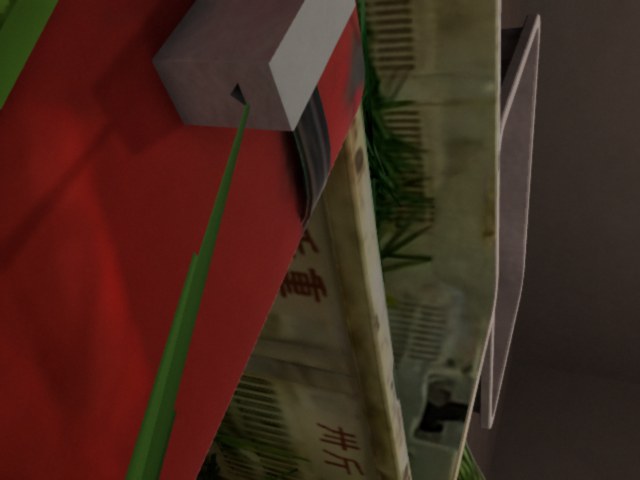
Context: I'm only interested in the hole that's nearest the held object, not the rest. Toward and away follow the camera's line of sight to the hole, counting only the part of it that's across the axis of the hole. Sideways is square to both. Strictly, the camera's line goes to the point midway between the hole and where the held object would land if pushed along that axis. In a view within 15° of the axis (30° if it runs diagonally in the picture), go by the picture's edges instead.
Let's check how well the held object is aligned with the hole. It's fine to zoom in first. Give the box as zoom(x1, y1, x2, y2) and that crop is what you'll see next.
zoom(140, 30, 340, 230)
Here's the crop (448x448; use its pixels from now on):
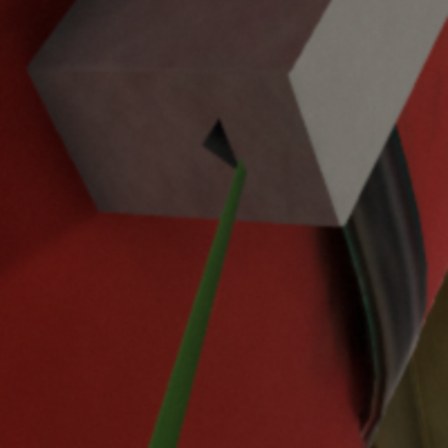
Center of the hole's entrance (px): (216, 145)
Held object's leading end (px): (241, 164)
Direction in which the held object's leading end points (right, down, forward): [0.12, -0.78, 0.61]
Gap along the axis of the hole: 0.0035 m
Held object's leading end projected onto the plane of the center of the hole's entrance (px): (255, 138)
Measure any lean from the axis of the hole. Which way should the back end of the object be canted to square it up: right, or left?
It should be canted left.
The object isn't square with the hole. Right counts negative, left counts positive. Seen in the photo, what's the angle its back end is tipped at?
-9°
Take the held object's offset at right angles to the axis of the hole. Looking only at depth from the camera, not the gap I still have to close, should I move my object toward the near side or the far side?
Toward the far side.
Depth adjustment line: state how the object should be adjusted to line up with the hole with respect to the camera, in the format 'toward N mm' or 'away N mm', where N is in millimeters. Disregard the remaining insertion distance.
away 3.7 mm
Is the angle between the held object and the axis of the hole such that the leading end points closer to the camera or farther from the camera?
Farther
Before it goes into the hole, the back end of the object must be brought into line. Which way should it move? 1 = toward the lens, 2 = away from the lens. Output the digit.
2
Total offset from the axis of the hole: 0.0047 m
